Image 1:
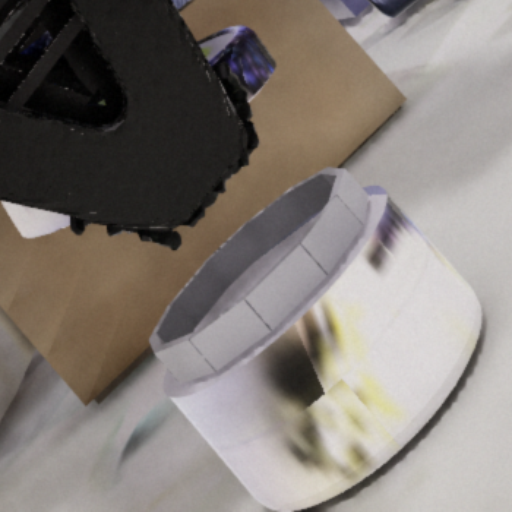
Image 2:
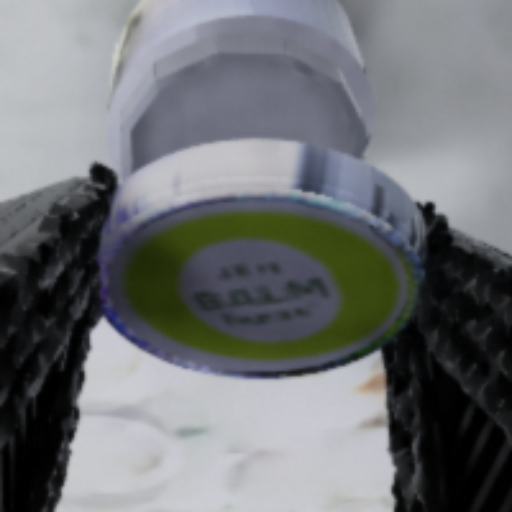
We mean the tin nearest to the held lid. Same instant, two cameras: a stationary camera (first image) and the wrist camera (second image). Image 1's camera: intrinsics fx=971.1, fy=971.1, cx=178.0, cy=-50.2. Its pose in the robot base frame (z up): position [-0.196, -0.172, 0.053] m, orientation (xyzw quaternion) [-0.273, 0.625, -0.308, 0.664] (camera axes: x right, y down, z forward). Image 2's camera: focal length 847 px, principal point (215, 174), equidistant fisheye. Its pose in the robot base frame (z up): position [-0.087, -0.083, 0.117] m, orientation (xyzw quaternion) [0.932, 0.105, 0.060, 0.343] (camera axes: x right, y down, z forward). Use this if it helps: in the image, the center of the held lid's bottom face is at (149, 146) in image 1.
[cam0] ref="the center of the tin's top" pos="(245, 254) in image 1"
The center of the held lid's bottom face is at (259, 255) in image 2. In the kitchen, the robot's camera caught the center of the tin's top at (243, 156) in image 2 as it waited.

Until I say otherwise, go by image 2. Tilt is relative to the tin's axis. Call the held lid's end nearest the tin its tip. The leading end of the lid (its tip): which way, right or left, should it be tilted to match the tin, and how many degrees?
Left, 8°
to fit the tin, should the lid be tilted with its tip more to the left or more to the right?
left
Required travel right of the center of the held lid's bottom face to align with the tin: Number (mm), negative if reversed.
-1
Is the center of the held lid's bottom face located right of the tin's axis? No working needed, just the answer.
Yes
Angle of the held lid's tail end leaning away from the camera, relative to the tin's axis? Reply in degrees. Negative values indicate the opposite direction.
6
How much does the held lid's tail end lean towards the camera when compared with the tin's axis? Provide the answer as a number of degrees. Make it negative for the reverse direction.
-6
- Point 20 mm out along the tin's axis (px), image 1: (148, 142)
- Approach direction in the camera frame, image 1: [0.66, 0.75, -0.07]
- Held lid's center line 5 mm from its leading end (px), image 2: (256, 288)
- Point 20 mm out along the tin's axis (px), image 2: (254, 259)
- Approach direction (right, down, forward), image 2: [-0.04, -0.65, 0.76]
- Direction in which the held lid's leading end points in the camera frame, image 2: [0.08, -0.73, 0.68]
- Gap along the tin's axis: 19 mm
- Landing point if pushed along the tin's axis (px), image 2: (248, 155)
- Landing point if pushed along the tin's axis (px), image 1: (243, 254)
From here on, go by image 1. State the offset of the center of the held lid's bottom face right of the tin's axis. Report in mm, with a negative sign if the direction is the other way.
0
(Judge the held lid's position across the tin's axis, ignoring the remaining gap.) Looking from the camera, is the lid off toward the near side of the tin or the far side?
Far side
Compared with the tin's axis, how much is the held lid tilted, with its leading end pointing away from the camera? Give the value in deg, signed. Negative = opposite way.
6
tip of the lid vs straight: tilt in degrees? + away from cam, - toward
+6°
